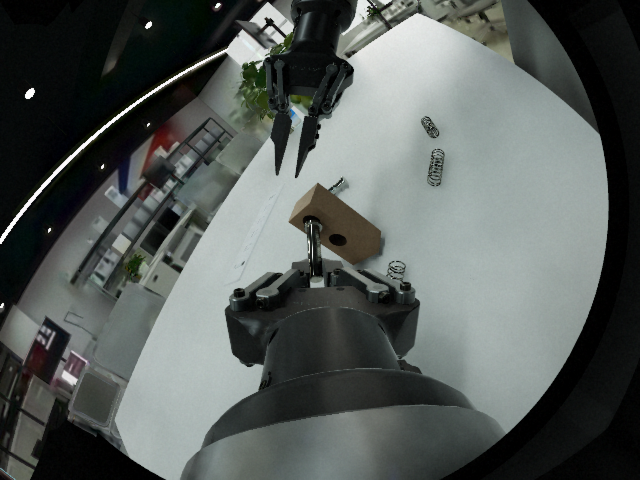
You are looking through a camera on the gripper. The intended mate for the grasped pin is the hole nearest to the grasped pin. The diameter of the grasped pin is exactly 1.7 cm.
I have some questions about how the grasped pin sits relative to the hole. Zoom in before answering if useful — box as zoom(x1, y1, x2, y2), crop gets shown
zoom(260, 190, 360, 290)
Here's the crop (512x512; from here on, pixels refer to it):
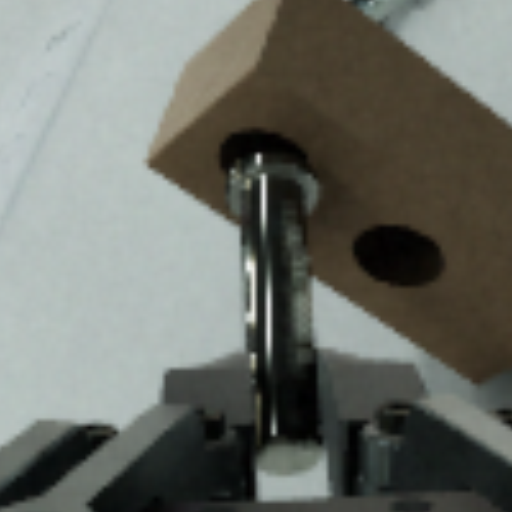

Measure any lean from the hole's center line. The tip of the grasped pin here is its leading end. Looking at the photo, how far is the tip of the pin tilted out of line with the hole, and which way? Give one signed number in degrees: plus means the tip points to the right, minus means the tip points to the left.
-16°

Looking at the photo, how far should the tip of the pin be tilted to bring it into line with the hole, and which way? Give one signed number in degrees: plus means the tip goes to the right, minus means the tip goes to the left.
16°
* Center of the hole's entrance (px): [265, 164]
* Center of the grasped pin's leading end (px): [271, 181]
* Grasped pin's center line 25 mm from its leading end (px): [277, 291]
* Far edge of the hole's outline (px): [255, 194]
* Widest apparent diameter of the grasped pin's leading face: 94 px
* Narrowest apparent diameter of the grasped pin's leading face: 62 px
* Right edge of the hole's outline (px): [311, 180]
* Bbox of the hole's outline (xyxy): [218, 129, 313, 198]
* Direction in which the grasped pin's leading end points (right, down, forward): [-0.06, -0.78, 0.62]
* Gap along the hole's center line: 4.3 mm
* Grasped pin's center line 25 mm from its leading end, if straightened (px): [236, 287]
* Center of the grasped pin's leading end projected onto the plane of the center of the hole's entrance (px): [277, 165]
